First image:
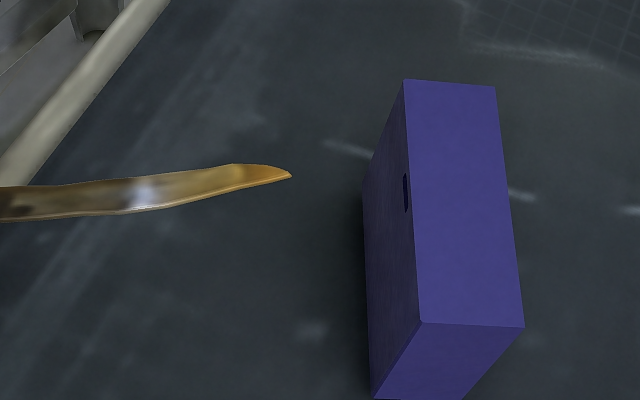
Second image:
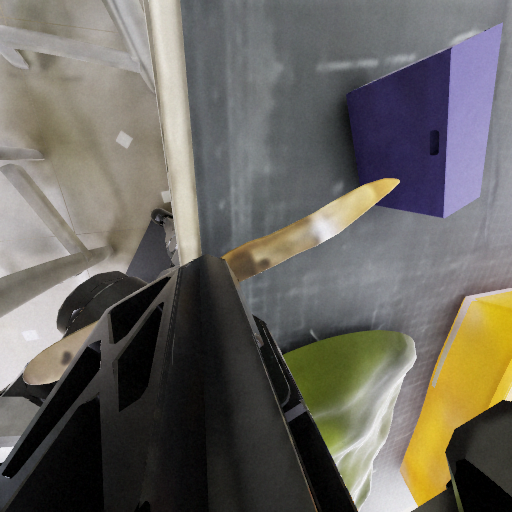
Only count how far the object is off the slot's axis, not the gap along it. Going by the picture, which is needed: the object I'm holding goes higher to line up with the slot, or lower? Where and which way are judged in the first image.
lower

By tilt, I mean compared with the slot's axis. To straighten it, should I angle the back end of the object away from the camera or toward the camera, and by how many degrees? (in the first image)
Toward the camera, 7 degrees

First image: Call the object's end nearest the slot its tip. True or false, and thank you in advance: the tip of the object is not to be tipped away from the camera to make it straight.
False

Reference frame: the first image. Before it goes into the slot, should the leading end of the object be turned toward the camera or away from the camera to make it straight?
away

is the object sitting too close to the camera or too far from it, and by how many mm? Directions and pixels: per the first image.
too close to the camera, 8.2 mm

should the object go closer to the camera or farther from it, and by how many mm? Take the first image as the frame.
farther from the camera, 8.2 mm

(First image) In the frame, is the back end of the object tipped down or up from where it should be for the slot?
down

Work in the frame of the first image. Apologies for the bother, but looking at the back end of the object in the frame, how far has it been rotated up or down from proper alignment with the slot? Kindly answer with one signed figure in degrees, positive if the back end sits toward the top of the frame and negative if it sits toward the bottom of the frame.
-8°
